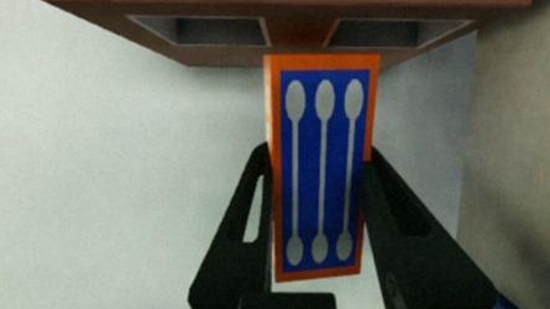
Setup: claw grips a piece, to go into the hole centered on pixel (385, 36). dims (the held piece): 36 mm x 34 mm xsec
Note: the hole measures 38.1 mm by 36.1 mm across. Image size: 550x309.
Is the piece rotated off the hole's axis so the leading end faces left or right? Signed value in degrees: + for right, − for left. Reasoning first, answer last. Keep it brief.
Leading end at (314, 53)
50 mm back along its center line: (311, 178)
If it were straight, that would be at (311, 185)
The difference has a component of 2.0 px left
At about 2.43 px/mm, that's 2.0 / 2.43 = 0.8 mm
Its rear end leans asin(0.8 / 50) = 1° that way, so its leading end points right
Final answer: 1

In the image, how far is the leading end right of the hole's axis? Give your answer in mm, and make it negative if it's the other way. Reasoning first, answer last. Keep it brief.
Leading end at (314, 53), hole at (385, 36)
Gap along the axis ≈ 6.1 mm
Pushed straight in, it lands at (315, 36)
Its miss has a component of 70.0 px left
Scale that way ≈ 2.79 px/mm
Offset = 70.0 / 2.79 = 25.1 mm
Final answer: -25.1

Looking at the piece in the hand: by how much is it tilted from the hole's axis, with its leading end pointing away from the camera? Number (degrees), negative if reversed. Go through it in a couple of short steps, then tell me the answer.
If it were straight, the piece would be seen about 79° from end-on
It's seen about 90° from end-on
Its rear end leans 90 - 79 = 11° farther from the camera, so its leading end points closer to the camera
Final answer: -11

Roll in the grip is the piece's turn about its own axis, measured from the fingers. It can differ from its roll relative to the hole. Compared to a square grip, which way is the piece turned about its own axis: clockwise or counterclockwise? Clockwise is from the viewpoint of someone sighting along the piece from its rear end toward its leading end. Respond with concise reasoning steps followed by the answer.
Across its leading end, its midline runs from (266, 54) to (360, 53)
Square in the fingers, that would run from (266, 54) to (362, 53)
So it's rolled about 7° clockwise
Final answer: clockwise

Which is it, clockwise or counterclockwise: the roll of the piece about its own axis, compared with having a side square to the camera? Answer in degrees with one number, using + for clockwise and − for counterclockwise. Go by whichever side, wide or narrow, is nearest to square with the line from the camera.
13

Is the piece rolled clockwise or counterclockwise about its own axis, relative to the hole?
clockwise
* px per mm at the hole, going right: 2.9
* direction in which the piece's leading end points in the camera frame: [0.00, -0.95, -0.31]
